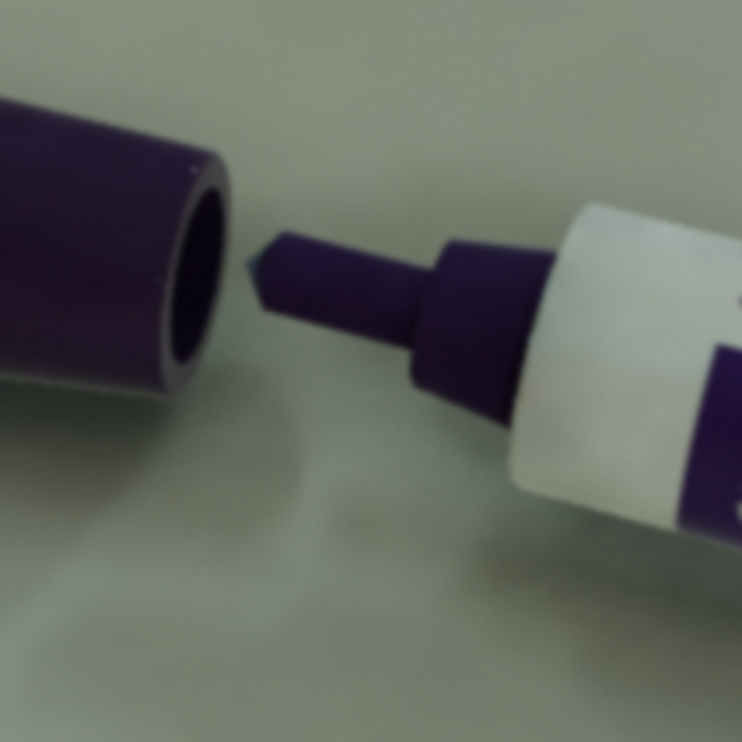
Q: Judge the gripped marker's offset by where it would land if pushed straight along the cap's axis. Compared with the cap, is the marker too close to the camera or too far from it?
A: Too close
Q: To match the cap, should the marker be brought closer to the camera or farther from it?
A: Farther
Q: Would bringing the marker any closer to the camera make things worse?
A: Yes
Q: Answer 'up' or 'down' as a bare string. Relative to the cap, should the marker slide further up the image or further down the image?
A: down
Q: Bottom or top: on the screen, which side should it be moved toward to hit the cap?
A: bottom
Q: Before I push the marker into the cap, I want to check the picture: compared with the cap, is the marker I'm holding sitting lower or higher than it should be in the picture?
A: higher
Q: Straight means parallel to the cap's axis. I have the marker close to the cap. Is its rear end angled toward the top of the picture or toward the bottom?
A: Bottom
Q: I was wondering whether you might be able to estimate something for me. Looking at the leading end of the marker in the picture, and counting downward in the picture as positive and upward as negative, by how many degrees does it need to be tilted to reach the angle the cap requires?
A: +4°
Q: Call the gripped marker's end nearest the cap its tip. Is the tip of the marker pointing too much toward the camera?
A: No
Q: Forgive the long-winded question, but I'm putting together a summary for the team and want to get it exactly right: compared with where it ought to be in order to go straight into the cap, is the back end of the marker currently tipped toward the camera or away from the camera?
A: Toward
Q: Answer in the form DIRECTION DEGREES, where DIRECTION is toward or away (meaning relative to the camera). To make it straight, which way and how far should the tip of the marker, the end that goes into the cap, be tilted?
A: toward 3
